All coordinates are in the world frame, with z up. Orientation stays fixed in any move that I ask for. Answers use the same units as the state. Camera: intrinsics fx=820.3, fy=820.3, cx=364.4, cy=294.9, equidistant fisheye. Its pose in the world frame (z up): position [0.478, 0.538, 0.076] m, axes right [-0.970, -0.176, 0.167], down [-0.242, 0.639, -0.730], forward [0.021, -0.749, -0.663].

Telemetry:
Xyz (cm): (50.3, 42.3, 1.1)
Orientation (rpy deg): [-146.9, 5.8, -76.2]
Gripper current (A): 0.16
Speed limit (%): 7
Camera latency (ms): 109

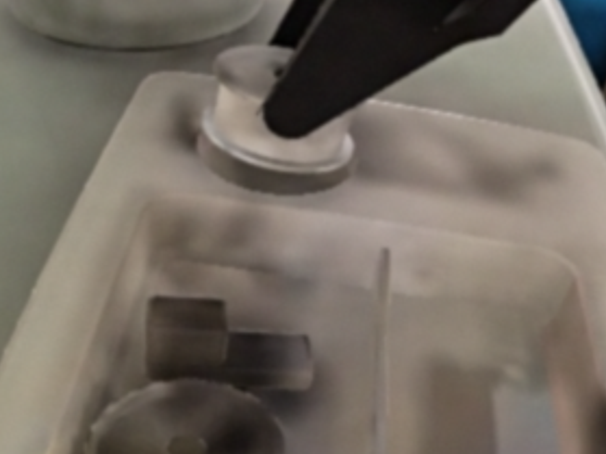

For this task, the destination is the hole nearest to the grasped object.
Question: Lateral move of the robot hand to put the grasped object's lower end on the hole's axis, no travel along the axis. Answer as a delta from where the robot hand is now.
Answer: (0.0, -0.2, 0.0)
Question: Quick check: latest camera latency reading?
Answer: 109 ms
